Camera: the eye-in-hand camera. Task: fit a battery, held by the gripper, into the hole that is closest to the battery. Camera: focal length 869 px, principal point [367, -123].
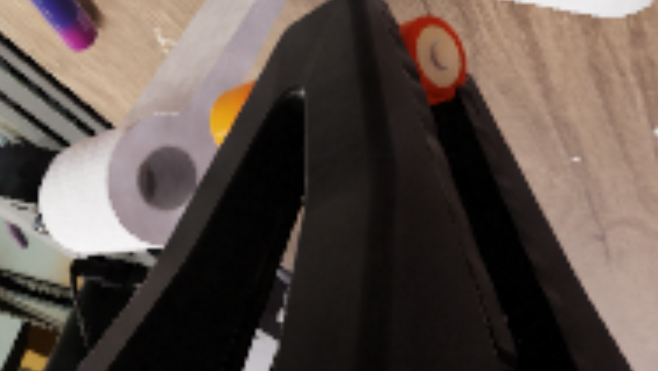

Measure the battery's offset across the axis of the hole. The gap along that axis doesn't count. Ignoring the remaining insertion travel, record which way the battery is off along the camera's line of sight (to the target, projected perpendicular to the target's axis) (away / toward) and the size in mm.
Toward, 2 mm
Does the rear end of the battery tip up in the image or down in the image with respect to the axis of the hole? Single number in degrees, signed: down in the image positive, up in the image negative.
-1
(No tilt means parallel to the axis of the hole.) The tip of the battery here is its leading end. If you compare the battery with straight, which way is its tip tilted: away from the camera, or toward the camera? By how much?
Toward the camera, 6 degrees
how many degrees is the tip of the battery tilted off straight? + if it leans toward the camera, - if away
+6°
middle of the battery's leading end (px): [236, 123]
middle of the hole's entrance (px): [168, 177]
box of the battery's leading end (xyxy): [207, 89, 264, 157]
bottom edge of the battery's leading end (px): [244, 157]
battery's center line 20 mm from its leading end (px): [317, 96]
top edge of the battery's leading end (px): [229, 89]
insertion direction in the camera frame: [-0.58, 0.35, 0.74]
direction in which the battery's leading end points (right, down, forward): [-0.65, 0.37, 0.66]
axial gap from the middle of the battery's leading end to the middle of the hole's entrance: 32 mm
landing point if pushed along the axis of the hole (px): [152, 147]
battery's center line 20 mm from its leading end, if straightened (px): [305, 102]
